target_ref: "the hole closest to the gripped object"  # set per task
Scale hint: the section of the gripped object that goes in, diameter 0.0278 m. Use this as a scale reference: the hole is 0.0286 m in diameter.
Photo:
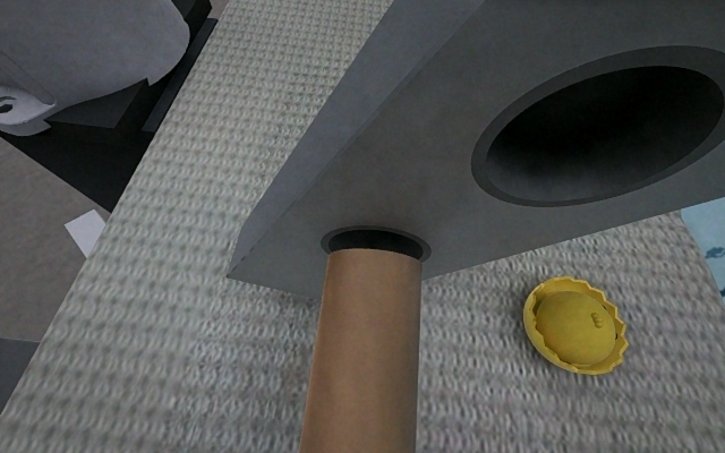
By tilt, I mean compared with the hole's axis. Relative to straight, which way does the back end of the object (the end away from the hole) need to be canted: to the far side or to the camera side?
Camera side
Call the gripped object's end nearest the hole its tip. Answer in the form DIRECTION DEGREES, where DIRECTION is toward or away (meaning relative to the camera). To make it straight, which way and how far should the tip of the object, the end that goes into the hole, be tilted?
away 6
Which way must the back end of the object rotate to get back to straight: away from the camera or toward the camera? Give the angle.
Toward the camera, 6°
